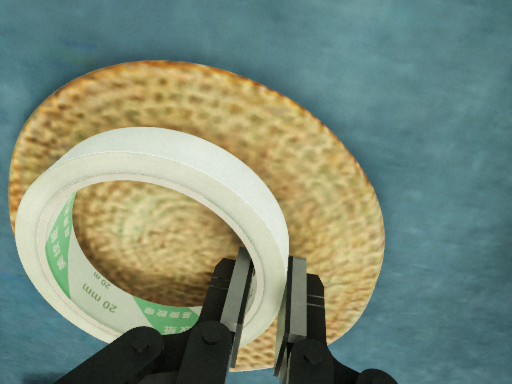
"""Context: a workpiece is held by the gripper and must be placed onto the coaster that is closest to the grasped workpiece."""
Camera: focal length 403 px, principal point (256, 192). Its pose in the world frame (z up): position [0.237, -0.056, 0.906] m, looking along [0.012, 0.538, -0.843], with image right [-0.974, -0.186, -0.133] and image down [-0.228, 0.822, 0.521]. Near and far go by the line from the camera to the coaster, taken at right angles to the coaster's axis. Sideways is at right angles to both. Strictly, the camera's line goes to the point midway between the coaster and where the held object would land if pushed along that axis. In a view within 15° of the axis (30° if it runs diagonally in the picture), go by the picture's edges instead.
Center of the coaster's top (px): (186, 256)
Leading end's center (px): (165, 239)
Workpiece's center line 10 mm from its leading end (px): (157, 255)
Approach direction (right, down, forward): [0.13, -0.52, 0.84]
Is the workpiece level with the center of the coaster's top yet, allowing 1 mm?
No
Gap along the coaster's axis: 4.3 mm
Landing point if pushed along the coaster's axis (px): (169, 232)
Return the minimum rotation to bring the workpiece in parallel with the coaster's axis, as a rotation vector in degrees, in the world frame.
[0, 1, 0]
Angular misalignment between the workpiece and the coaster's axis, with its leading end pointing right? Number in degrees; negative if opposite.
-1
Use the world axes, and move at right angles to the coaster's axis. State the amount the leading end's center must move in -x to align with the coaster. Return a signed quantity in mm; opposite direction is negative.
8.3
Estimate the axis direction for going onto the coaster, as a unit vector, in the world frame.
[0.00, 0.00, -1.00]
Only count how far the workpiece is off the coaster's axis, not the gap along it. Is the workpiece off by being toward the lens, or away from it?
Toward the lens, 8.2 mm.
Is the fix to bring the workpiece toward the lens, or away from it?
Away from the lens, 8.2 mm.
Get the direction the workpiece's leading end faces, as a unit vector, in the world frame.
[0.02, 0.00, -1.00]
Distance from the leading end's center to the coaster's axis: 13.4 mm
